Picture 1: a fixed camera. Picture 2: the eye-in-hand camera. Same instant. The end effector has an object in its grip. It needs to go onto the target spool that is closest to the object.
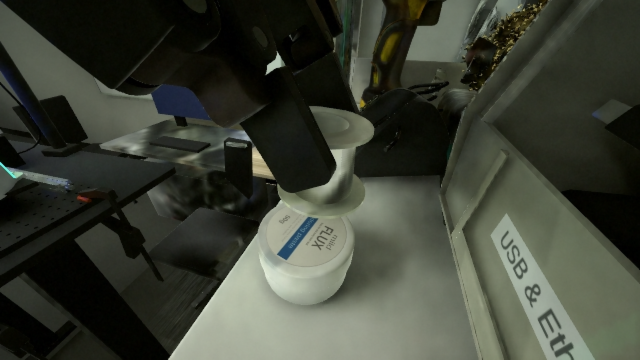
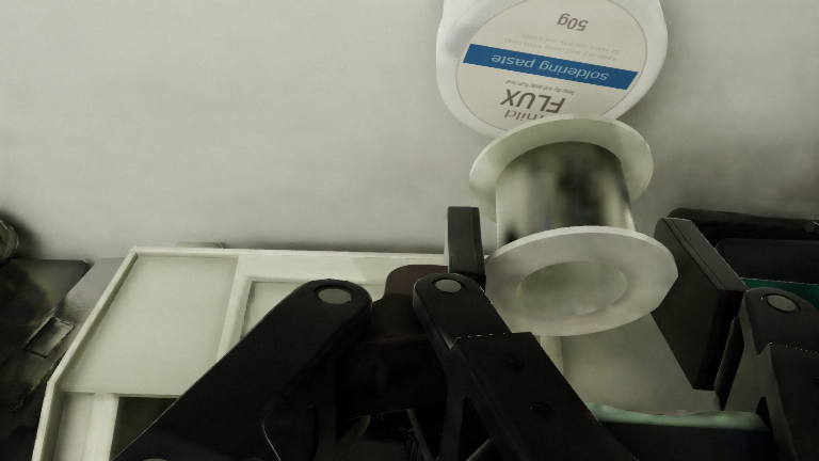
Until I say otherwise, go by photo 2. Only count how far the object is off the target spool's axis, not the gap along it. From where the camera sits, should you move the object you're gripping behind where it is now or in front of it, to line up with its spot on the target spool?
In front
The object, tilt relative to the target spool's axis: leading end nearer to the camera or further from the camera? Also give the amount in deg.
Nearer, 1 degree
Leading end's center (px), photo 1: (321, 187)
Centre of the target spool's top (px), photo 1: (306, 229)
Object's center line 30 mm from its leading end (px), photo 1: (324, 129)
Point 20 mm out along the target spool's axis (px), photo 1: (305, 201)
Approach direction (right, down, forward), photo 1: [-0.02, 0.83, 0.55]
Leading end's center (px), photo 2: (558, 177)
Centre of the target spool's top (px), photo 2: (548, 70)
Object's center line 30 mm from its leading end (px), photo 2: (569, 281)
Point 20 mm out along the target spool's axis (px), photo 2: (555, 124)
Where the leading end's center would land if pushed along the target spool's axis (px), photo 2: (548, 93)
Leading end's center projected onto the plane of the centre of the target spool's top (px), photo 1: (319, 230)
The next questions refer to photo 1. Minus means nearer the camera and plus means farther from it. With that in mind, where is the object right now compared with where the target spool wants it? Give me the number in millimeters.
-1.3 mm
